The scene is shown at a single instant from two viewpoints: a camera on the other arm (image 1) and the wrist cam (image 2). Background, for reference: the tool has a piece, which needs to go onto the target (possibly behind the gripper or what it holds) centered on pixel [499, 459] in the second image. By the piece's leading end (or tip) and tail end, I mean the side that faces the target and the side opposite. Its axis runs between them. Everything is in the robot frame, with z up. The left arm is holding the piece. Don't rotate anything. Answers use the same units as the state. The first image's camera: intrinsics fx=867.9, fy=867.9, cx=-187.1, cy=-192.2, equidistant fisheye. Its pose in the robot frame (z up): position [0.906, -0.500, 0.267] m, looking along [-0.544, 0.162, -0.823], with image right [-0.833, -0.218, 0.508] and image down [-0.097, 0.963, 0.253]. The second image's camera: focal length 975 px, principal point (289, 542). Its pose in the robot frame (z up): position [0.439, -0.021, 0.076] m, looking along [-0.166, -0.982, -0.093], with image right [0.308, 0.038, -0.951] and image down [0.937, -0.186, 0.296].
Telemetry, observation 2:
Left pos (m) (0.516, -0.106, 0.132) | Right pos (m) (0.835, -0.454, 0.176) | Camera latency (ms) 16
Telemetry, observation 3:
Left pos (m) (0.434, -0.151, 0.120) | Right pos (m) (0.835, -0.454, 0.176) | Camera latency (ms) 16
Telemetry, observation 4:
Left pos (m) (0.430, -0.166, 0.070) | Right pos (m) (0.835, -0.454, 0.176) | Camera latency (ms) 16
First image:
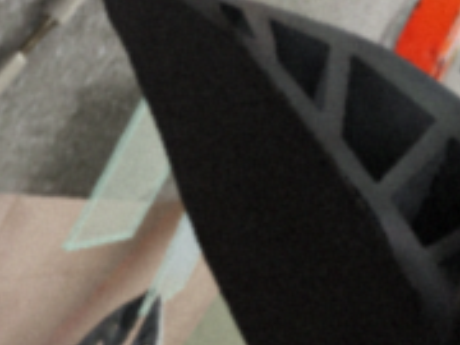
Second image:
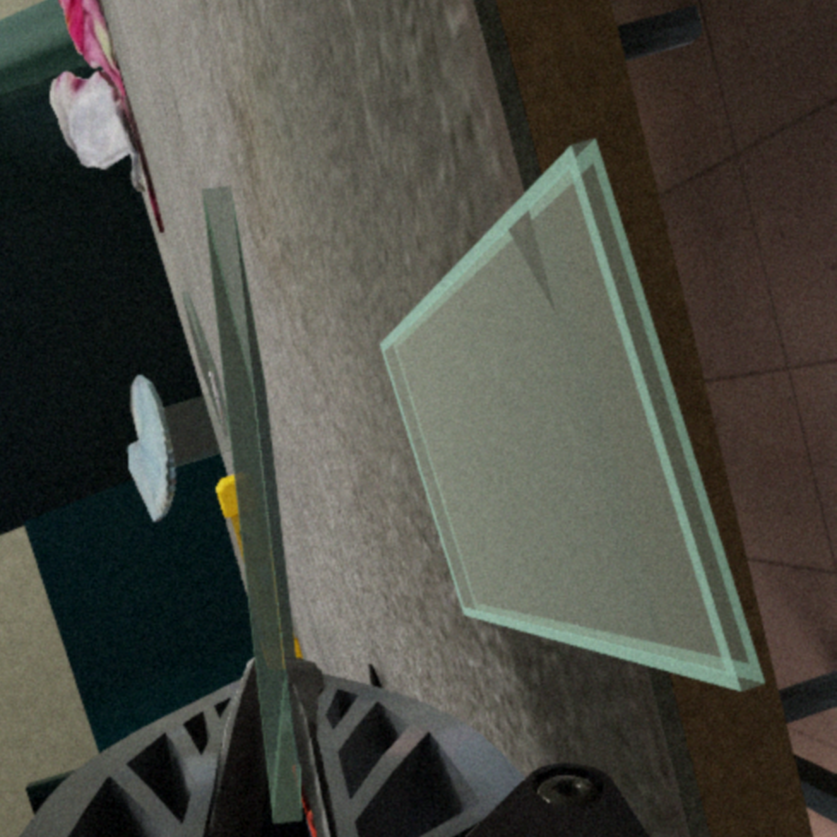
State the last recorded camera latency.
16 ms
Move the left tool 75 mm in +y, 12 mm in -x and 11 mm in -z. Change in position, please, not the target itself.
(-0.012, 0.075, -0.011)
